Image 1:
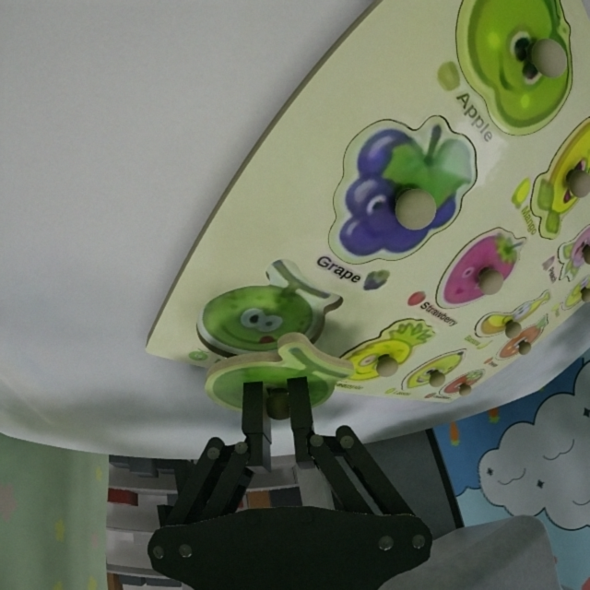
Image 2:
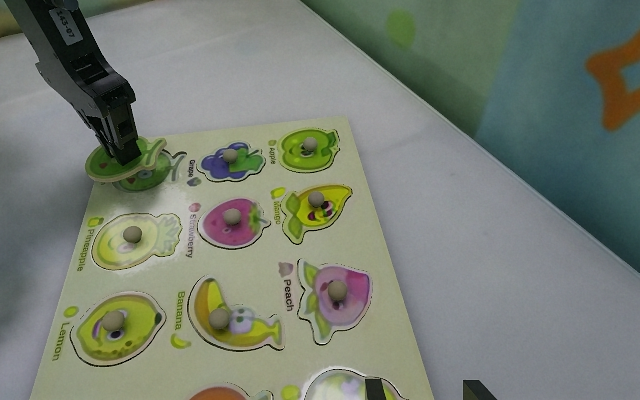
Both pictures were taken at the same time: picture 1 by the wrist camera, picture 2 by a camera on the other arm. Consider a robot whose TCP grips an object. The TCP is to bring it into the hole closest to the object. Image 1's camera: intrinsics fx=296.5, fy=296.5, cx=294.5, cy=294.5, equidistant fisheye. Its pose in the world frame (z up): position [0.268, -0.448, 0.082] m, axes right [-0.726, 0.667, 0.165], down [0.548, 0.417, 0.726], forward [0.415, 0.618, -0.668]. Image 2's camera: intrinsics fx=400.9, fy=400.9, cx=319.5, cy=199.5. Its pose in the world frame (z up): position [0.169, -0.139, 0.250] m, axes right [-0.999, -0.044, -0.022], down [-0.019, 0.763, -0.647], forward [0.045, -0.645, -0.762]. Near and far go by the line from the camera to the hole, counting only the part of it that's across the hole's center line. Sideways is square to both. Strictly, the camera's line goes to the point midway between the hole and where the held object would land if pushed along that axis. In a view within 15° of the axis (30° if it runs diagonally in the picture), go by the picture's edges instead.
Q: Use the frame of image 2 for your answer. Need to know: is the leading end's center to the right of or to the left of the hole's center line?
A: left
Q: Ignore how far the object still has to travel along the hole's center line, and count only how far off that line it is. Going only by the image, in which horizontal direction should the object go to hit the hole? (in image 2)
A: Rightward
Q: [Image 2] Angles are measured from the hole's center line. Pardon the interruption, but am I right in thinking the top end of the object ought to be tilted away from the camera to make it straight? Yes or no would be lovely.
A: No
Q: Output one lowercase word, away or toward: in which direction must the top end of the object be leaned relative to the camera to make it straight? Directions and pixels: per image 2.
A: toward
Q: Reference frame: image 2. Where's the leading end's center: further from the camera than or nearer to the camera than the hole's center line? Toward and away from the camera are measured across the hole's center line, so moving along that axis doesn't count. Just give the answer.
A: nearer
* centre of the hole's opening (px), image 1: (269, 322)
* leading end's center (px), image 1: (277, 378)
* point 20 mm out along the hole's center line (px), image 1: (275, 364)
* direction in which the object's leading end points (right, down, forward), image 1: [-0.08, -0.73, 0.68]
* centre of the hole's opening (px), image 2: (150, 167)
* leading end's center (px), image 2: (128, 157)
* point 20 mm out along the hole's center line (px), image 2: (141, 150)
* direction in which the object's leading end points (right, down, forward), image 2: [0.08, 0.70, 0.71]
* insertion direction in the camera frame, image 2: [0.02, 0.65, 0.76]
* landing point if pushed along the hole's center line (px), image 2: (137, 174)
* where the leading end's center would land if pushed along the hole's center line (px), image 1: (271, 338)
